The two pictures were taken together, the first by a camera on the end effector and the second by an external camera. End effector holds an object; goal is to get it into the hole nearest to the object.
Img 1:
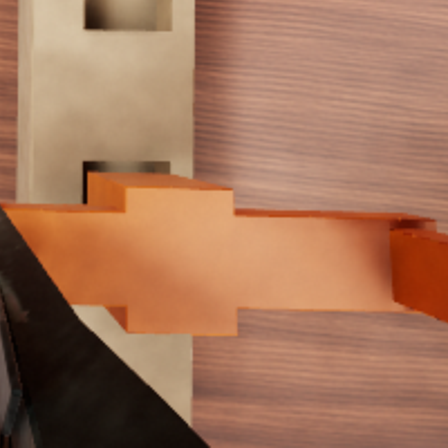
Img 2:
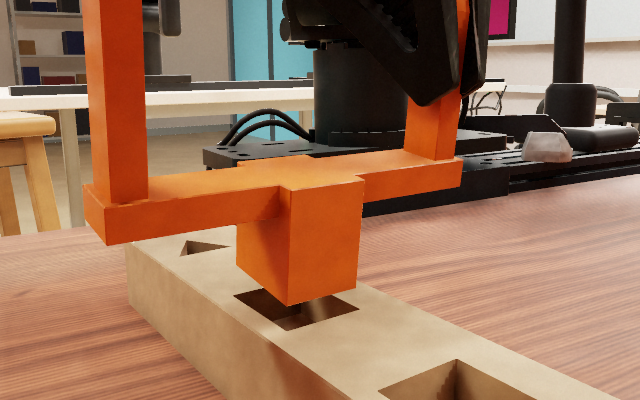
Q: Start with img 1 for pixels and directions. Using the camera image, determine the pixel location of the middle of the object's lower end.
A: [130, 230]
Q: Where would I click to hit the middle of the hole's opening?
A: [126, 217]
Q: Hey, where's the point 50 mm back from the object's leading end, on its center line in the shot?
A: [230, 289]
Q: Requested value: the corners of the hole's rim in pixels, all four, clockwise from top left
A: [82, 160], [170, 161], [169, 273], [81, 273]
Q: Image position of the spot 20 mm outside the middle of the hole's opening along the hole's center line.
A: [153, 242]
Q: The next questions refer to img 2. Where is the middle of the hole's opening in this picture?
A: [294, 302]
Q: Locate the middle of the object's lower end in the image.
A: [294, 276]
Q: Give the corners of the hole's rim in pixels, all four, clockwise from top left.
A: [232, 295], [300, 278], [360, 309], [286, 331]
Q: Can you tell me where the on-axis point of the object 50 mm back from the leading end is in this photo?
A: [302, 94]
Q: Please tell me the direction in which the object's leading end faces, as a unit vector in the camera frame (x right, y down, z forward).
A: [-0.05, 0.95, 0.31]
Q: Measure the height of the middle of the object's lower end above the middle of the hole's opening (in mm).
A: 7 mm
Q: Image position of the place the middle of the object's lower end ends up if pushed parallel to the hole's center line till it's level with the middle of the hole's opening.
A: [294, 299]
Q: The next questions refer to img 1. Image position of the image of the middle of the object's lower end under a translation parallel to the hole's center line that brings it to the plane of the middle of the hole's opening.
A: [122, 222]
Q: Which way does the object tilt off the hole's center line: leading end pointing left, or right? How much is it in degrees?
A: 0 deg
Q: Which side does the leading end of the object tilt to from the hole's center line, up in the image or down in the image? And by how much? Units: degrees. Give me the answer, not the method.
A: Down, 6 deg
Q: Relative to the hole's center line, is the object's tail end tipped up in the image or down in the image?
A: Up
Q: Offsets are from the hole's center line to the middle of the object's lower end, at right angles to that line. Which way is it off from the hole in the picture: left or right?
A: Left
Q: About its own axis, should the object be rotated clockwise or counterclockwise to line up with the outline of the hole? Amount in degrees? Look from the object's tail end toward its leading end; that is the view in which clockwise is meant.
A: Counterclockwise, 1 deg
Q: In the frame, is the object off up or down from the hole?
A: down
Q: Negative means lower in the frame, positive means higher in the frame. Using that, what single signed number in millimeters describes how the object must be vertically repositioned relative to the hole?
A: +1 mm
